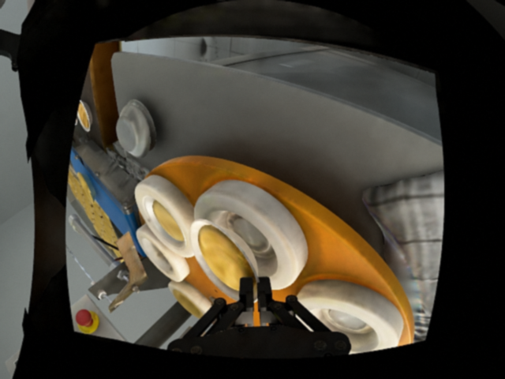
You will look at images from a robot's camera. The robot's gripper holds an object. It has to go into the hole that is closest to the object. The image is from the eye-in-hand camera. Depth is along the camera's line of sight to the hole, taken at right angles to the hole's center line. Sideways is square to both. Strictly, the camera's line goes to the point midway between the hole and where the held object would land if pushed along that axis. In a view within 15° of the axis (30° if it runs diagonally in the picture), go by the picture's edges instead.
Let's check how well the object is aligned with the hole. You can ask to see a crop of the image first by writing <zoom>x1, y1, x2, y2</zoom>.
<zoom>160, 150, 320, 310</zoom>
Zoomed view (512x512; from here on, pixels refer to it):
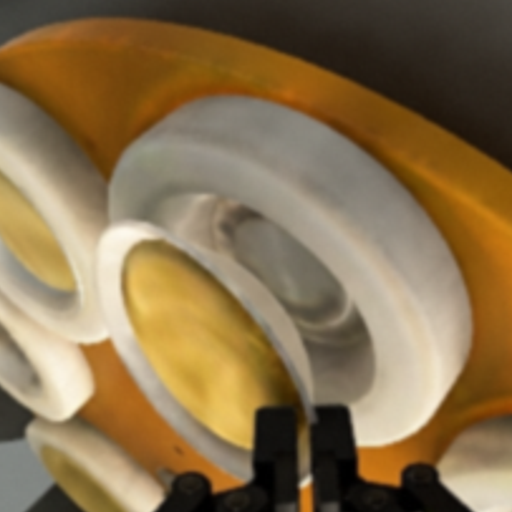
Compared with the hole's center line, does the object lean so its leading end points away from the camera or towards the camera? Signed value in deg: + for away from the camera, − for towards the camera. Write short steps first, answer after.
If it were straight, the object would be seen about 62° from end-on
It's seen about 61° from end-on
Its tail end leans 62 - 61 = 1° towards the camera, so its leading end points away from the camera
Answer: 1
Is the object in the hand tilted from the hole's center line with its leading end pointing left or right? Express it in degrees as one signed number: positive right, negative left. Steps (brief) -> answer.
Leading end at [237, 332]
10 mm back along its center line: [207, 354]
If it were straight, that would be at [211, 359]
The difference has a component of 5.6 px left
At about 4.27 px/mm, that's 5.6 / 4.27 = 1.3 mm
Its tail end leans asin(1.3 / 10) = 7° that way, so its leading end points right
Answer: 7
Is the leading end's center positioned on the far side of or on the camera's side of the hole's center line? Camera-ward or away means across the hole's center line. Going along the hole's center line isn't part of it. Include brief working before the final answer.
Leading end at [237, 332], hole at [256, 309]
Gap along the axis ≈ 12.0 mm
Pushed straight in, it lands at [267, 301]
Its miss has a component of 13.2 px towards the camera
Scale that way ≈ 2.01 px/mm
Offset = 13.2 / 2.01 = 6.6 mm
Answer: camera's side
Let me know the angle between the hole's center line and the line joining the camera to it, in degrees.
60°
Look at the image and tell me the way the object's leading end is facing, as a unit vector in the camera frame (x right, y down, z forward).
[0.66, -0.39, 0.64]
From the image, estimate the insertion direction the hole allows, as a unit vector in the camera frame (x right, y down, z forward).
[0.57, -0.50, 0.65]
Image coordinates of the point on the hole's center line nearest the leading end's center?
[227, 339]
